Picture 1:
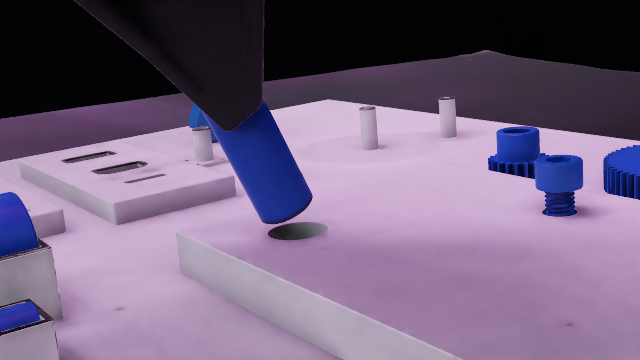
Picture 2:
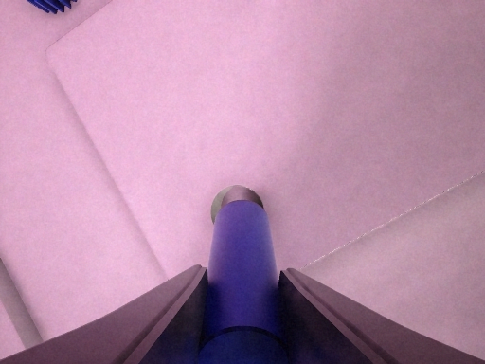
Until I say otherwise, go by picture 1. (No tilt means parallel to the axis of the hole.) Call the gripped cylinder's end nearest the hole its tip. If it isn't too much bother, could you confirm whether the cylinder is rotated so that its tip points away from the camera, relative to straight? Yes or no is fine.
Yes
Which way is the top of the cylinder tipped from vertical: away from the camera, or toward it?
toward
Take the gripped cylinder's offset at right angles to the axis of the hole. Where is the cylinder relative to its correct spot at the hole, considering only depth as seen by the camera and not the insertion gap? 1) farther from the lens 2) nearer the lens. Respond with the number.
2
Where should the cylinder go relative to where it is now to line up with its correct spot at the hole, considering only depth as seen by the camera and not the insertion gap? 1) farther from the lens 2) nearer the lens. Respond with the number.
1
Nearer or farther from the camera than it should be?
nearer
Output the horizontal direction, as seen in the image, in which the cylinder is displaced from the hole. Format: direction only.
left
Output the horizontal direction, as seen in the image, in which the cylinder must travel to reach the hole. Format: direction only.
right
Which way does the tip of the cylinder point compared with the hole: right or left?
Right
